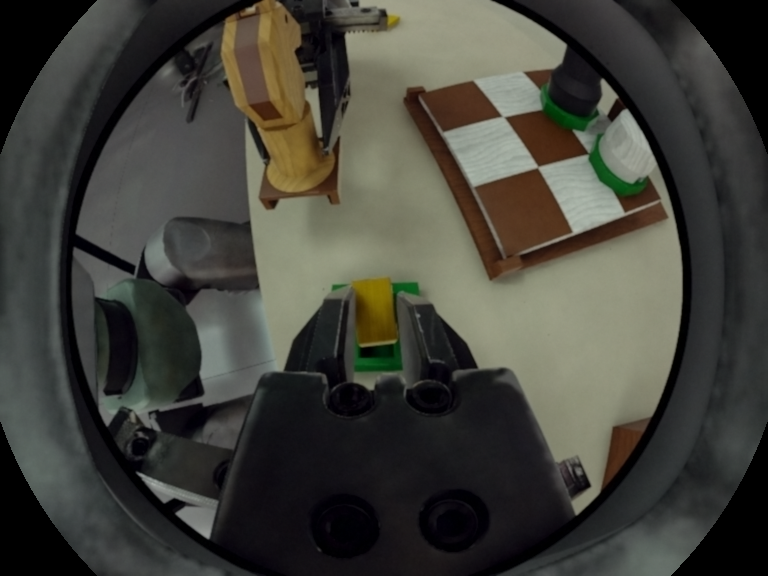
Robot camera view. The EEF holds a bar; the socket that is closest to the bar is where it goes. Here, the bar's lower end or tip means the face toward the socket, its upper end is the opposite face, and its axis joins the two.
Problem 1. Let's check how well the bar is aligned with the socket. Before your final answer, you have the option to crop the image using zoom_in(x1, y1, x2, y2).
zoom_in(320, 250, 450, 380)
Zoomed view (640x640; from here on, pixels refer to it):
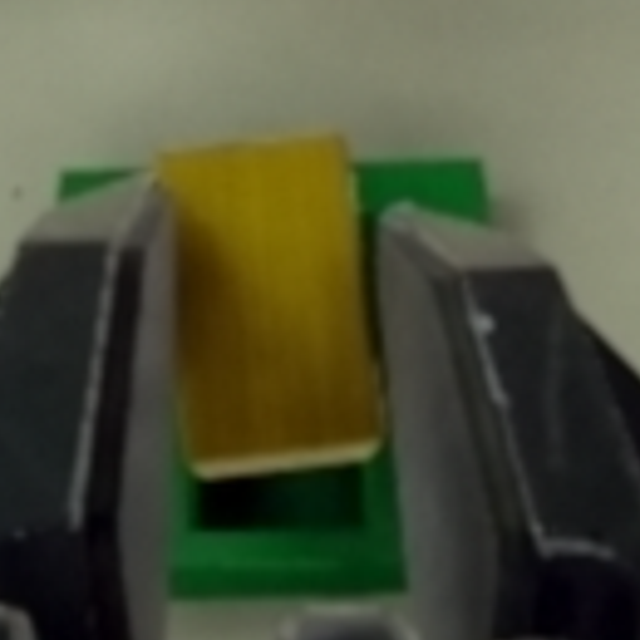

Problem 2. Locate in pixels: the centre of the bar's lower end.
[267, 323]

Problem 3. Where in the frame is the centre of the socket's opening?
[275, 385]

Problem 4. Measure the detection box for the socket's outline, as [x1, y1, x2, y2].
[180, 239, 375, 533]

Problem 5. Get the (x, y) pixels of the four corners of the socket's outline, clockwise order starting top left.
[180, 244], [363, 239], [375, 528], [185, 533]

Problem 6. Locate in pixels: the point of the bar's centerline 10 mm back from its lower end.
[267, 303]

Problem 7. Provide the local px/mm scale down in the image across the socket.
10.5

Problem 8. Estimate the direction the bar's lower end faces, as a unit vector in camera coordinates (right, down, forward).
[-0.03, 0.27, 0.96]

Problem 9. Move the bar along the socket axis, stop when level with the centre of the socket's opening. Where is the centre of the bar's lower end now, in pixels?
[268, 336]

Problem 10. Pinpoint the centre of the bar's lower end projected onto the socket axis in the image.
[274, 375]

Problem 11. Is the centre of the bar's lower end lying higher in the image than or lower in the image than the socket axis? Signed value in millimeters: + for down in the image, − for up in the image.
-5

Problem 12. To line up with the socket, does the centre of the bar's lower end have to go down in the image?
Yes

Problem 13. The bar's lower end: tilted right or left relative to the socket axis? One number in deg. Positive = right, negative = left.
-1

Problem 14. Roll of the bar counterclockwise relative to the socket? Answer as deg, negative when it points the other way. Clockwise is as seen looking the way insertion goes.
+5

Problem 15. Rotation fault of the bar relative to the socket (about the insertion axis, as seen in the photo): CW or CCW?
CCW

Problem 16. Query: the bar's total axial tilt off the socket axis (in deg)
1°
